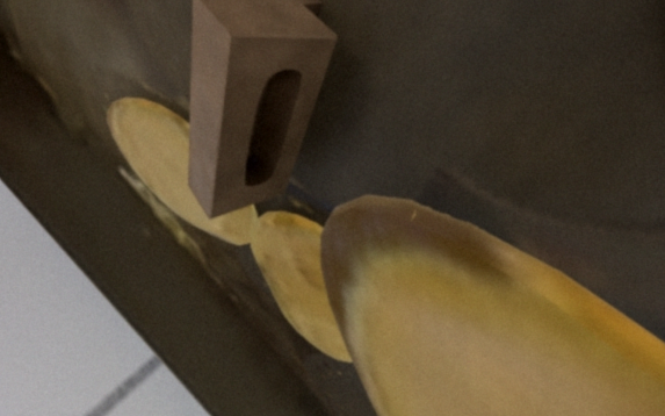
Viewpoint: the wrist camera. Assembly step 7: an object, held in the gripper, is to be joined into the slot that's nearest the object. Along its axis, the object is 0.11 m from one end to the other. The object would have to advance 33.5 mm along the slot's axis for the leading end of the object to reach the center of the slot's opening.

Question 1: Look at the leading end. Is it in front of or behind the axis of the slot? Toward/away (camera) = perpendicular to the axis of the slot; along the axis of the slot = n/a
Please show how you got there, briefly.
Leading end at (333, 216), slot at (269, 136)
Gap along the axis ≈ 33.5 mm
Pushed straight in, it lands at (261, 126)
Its miss has a component of 12.6 px toward the viewer
Scale that way ≈ 2.26 px/mm
Offset = 12.6 / 2.26 = 5.6 mm
So: in front

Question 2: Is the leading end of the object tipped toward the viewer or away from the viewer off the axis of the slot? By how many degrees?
1° away

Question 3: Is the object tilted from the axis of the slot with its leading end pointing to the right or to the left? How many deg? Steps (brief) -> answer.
Leading end at (333, 216)
30 mm back along its center line: (415, 327)
If it were straight, that would be at (419, 323)
The difference has a component of 5.5 px to the left
At about 4.94 px/mm, that's 5.5 / 4.94 = 1.1 mm
Its back end leans asin(1.1 / 30) = 2° that way, so its leading end points to the right
So: 2° right

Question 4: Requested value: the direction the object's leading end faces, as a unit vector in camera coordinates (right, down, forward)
[-0.58, -0.72, 0.38]
